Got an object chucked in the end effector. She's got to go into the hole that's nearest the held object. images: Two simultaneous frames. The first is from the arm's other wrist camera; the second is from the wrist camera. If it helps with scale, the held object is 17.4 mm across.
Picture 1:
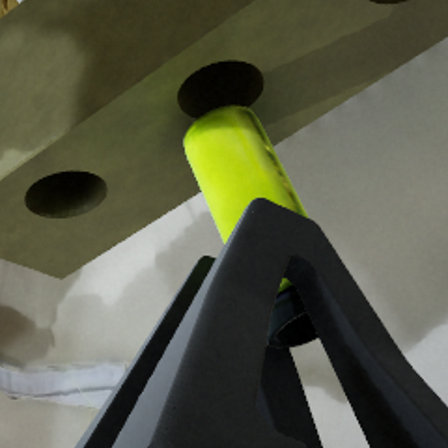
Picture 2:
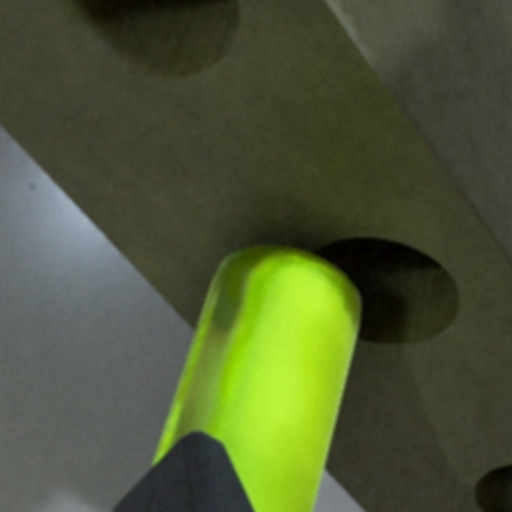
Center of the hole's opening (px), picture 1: [221, 91]
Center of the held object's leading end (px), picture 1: [218, 129]
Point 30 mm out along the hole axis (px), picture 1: [258, 210]
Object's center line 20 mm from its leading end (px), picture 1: [253, 203]
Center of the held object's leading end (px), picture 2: [290, 284]
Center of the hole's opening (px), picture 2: [377, 293]
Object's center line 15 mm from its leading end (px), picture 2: [258, 397]
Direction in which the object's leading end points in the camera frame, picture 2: [0.28, -0.82, 0.50]
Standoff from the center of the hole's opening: 2 mm
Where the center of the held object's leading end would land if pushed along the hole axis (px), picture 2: [294, 270]
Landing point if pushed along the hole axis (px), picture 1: [216, 121]
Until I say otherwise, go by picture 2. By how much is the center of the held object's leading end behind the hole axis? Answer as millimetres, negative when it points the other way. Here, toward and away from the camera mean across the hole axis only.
0
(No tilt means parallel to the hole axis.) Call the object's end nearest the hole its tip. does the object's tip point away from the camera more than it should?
no
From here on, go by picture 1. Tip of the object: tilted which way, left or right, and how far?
7° to the left
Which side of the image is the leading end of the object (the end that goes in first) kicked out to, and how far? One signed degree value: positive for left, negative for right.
7°
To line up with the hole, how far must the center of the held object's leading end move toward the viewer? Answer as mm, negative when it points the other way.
9
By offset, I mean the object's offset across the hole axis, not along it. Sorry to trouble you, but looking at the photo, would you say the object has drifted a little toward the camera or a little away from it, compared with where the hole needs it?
away
